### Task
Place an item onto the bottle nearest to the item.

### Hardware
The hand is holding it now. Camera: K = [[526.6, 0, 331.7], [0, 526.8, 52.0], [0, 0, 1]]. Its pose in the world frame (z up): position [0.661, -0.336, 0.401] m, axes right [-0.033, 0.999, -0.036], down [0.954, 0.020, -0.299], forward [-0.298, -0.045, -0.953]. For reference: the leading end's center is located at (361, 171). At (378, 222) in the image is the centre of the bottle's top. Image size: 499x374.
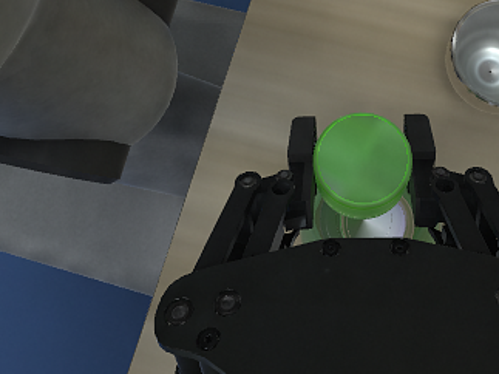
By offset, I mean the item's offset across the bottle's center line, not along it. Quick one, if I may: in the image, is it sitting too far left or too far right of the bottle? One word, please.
left

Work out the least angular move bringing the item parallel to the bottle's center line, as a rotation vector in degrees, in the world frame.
[-1, 9, 0]

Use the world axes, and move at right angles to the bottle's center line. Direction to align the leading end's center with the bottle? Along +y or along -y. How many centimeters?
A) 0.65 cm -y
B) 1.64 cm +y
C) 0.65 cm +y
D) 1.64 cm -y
C

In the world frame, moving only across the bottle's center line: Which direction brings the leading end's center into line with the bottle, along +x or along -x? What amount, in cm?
+x, 1.57 cm

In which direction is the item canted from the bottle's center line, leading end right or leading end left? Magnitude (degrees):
Right, 1°

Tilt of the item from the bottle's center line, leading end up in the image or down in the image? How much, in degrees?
Down, 9°

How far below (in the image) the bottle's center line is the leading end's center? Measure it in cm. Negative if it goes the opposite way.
-1.59

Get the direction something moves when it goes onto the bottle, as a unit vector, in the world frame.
[0.00, 0.00, -1.00]

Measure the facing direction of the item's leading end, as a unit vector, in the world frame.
[0.16, 0.02, -0.99]
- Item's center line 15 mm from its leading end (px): (361, 159)
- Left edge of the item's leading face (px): (315, 171)
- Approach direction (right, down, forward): [0.04, 0.30, 0.95]
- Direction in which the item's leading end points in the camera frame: [0.05, 0.45, 0.89]
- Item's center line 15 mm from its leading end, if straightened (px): (362, 167)
